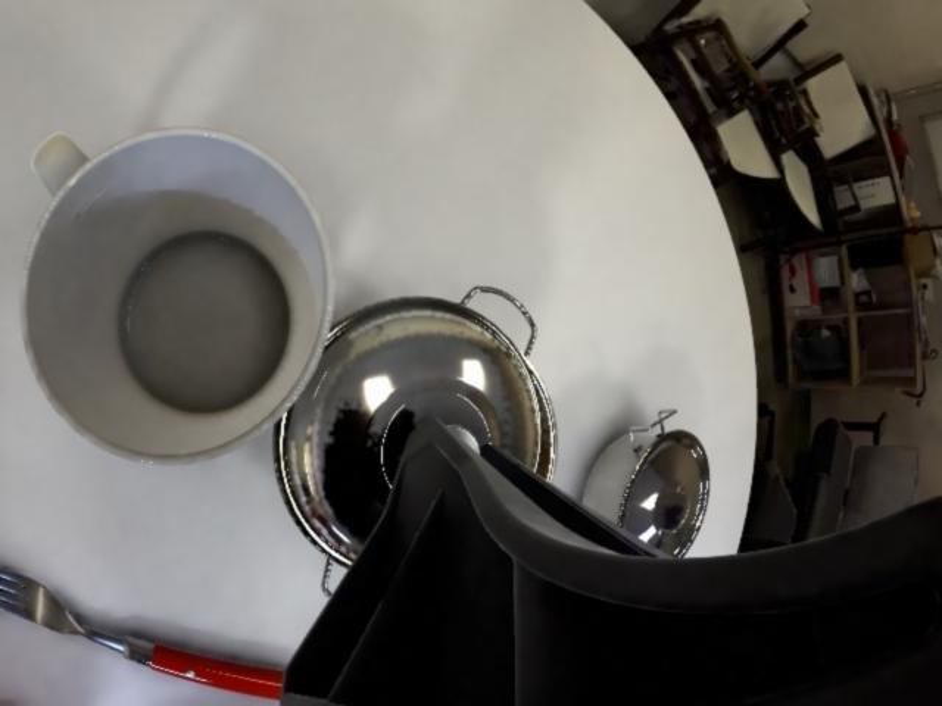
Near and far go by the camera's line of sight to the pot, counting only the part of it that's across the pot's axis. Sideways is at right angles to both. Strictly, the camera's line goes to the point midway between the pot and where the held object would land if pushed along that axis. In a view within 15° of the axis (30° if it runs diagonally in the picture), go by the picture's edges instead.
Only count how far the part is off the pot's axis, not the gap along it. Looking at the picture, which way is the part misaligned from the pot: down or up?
Up

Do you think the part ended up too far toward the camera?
Yes

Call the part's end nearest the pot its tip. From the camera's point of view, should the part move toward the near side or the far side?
Toward the far side.

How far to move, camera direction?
12.0 mm away from the camera.
